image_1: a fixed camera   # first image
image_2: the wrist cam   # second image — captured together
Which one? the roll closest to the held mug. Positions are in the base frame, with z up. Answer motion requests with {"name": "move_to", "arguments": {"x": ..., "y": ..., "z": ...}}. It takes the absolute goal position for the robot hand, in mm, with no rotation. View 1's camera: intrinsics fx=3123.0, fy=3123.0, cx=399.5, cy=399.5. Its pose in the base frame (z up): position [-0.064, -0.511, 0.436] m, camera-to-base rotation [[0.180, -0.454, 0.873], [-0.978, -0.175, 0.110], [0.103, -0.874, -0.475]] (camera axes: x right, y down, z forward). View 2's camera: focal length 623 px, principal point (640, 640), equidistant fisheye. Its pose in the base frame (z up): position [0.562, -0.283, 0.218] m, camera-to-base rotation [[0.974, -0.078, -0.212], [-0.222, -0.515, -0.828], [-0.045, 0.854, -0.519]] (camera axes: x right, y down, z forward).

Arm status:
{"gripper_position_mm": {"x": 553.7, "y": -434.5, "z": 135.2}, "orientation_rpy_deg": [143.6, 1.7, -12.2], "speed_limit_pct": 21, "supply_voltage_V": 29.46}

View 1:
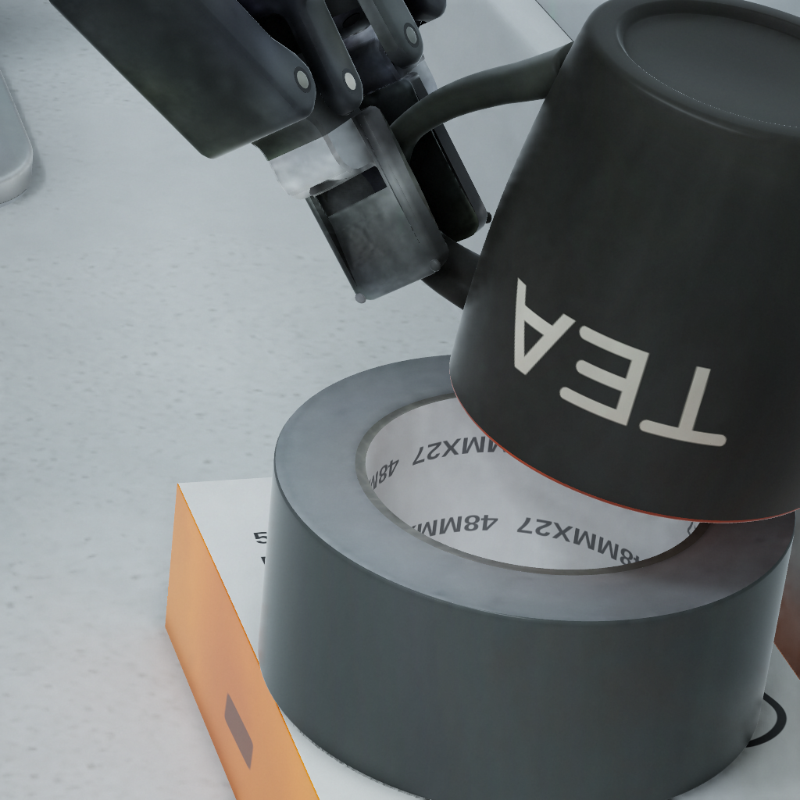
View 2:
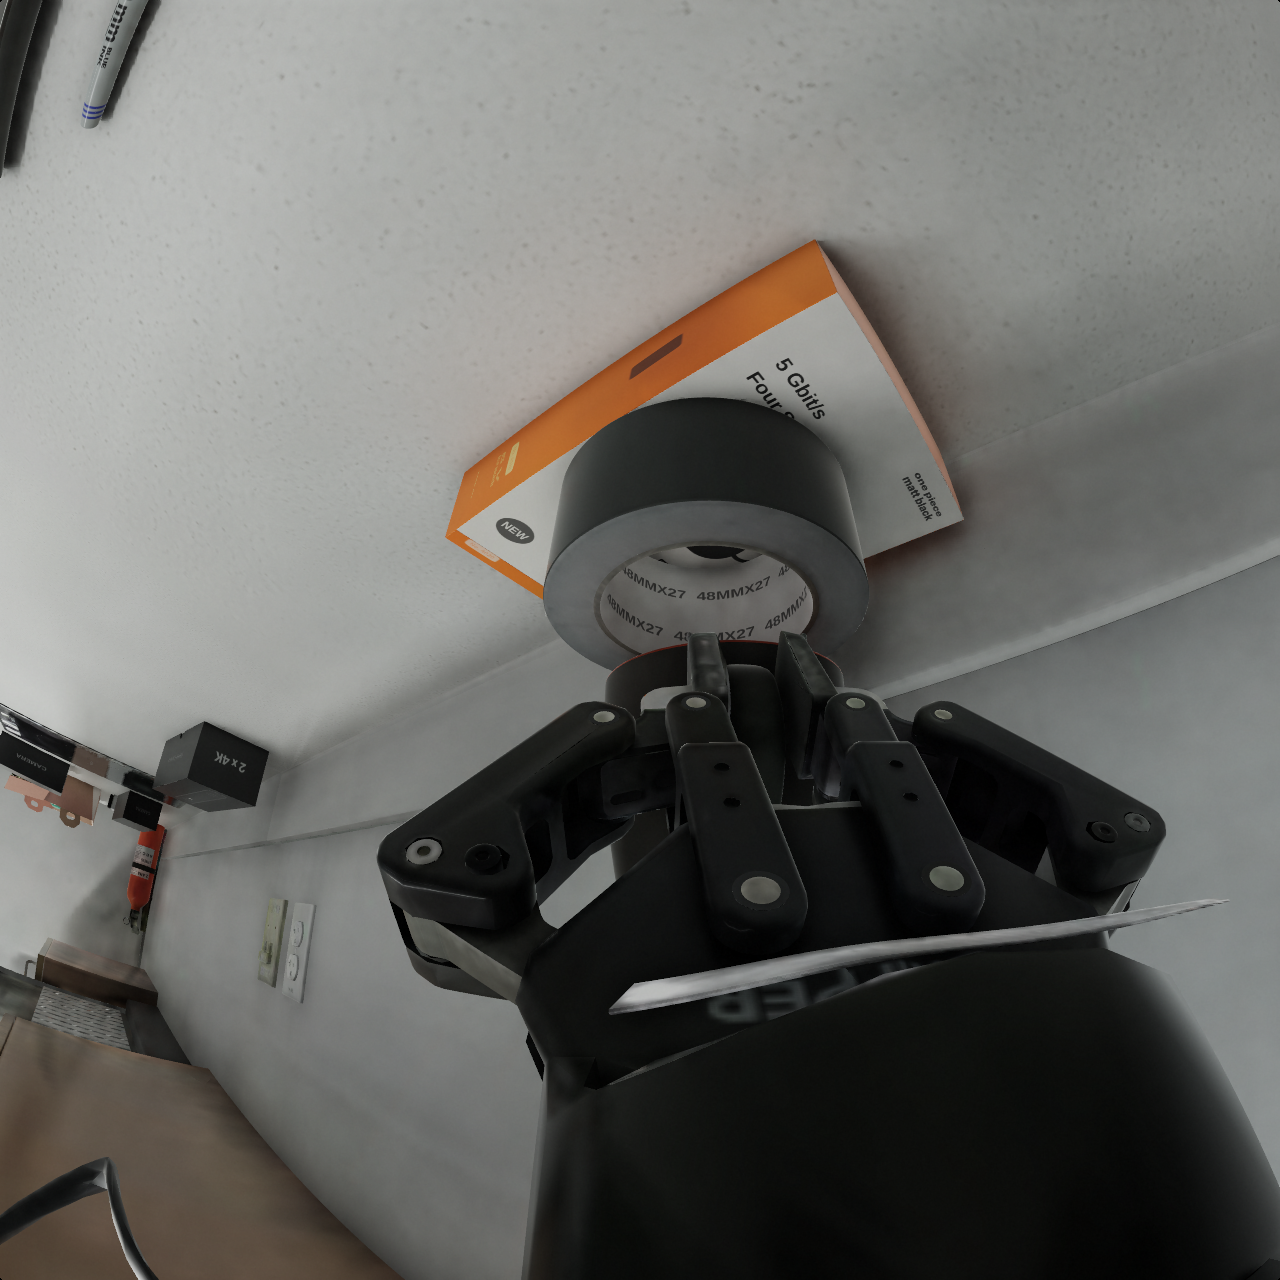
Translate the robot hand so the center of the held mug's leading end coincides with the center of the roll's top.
{"name": "move_to", "arguments": {"x": 549.9, "y": -413.5, "z": 116.3}}
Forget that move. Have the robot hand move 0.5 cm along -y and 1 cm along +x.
{"name": "move_to", "arguments": {"x": 563.7, "y": -439.5, "z": 135.2}}
